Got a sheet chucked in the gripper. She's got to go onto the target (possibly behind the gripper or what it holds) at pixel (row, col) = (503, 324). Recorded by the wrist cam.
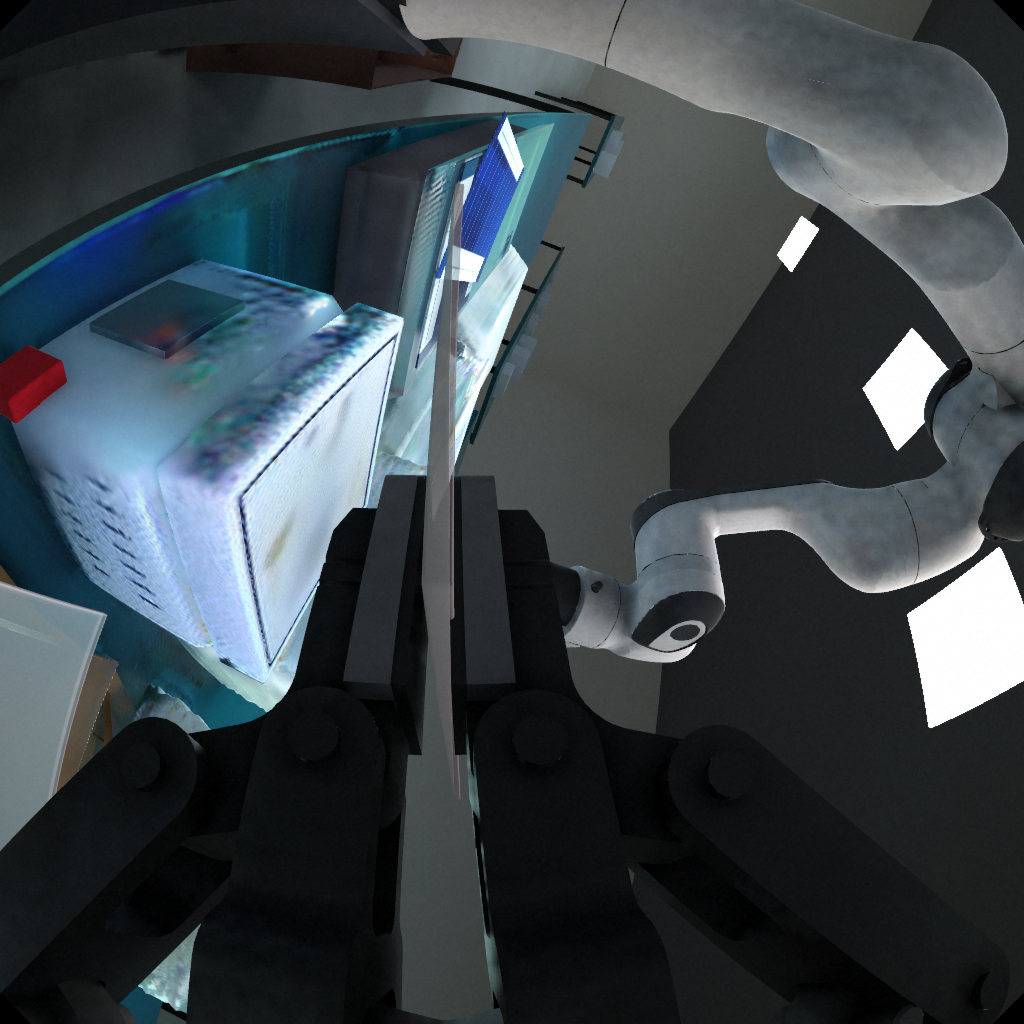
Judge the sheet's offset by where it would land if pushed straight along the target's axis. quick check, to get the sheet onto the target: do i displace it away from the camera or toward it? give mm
away from the camera, 17.3 mm
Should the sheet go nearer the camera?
No
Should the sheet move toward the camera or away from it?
away
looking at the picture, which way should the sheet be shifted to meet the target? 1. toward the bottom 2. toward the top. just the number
1
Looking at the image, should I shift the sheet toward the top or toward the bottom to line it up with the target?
Shift it toward the bottom of the image.
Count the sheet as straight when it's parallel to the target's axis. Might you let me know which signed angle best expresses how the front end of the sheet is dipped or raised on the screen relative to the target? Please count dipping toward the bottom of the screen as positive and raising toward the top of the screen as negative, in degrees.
+22°
